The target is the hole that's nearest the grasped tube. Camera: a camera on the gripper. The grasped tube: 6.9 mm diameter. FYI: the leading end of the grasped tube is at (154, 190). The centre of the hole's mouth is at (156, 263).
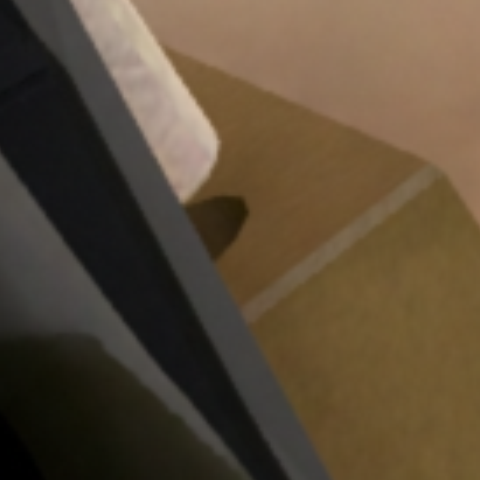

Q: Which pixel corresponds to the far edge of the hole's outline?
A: (137, 234)
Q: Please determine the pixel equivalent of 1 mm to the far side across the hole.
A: 8.3
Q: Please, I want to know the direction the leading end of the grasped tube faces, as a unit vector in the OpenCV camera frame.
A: [0.53, 0.82, 0.23]
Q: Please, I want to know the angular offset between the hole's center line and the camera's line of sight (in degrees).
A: 71°
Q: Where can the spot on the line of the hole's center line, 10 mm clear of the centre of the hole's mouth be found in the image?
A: (18, 59)
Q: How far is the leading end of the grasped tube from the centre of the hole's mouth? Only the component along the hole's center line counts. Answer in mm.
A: 1.5 mm
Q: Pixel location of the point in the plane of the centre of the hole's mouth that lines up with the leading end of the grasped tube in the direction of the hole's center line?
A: (174, 220)
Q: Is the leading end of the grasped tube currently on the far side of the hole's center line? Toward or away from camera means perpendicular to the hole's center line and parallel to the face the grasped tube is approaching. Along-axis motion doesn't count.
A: Yes
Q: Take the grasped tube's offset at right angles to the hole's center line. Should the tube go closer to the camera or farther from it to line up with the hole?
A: Closer
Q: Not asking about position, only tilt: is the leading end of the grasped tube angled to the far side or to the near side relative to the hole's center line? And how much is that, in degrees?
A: Far side, 5°
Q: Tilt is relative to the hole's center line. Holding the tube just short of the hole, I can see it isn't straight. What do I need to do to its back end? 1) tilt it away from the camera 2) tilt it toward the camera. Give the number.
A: 1
